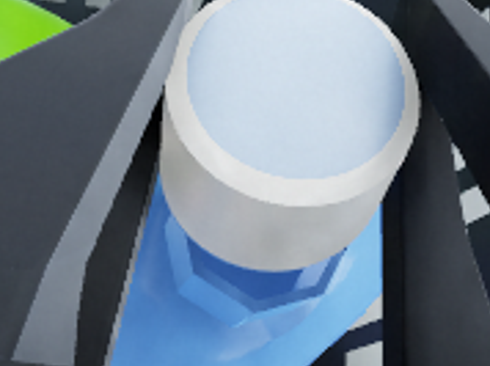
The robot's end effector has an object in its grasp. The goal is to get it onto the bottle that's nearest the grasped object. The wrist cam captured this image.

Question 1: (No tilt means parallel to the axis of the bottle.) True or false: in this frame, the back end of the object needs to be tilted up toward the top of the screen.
False
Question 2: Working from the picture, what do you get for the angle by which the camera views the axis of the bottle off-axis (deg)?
16.2°
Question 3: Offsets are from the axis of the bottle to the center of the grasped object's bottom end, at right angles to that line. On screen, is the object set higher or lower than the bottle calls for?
higher
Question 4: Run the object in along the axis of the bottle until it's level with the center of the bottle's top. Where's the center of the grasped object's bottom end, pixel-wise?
(264, 172)
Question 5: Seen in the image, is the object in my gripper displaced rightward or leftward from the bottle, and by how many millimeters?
Leftward, 0.8 mm
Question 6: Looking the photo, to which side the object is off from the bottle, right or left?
Left
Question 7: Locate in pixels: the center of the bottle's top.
(268, 216)
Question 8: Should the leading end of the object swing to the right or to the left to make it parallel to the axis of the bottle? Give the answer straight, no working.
Left
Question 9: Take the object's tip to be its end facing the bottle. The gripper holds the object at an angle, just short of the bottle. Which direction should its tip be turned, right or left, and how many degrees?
Left, 4.3 degrees
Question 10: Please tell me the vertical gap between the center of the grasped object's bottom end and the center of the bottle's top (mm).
5.2 mm
